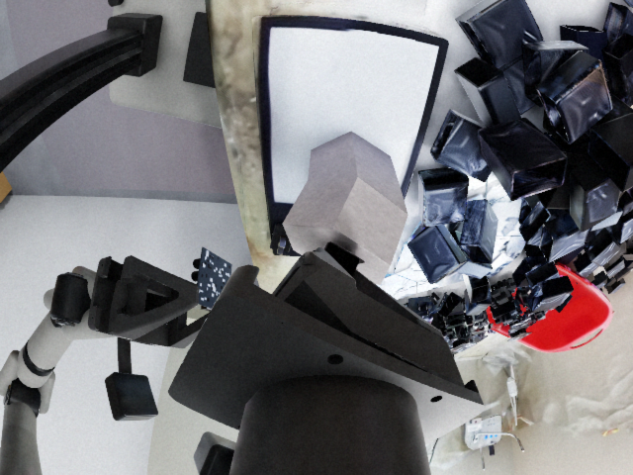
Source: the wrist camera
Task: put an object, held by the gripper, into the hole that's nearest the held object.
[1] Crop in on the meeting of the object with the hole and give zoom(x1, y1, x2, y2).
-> zoom(270, 210, 370, 310)
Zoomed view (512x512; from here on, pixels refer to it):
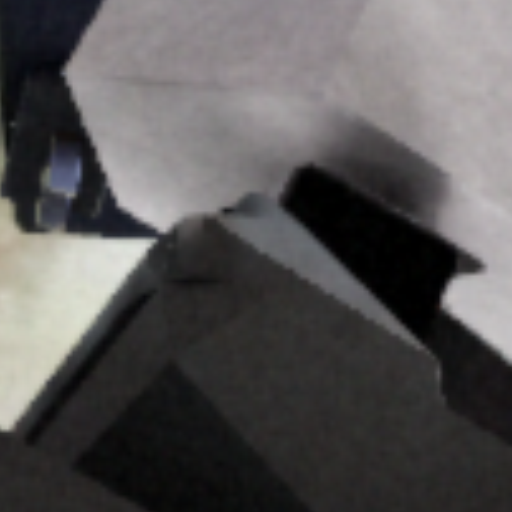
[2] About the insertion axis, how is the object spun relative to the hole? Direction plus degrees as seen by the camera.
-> CCW 8°
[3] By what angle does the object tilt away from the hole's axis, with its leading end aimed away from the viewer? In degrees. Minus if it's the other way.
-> +1
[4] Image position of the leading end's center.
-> (331, 242)
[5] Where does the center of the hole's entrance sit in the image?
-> (331, 243)
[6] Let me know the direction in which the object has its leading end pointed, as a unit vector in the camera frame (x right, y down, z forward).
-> [0.43, -0.82, 0.37]
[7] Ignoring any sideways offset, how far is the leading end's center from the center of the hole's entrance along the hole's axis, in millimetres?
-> 0.8 mm
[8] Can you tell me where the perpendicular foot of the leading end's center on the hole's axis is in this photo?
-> (329, 248)
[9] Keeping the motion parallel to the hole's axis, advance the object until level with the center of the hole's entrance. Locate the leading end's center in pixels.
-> (333, 236)
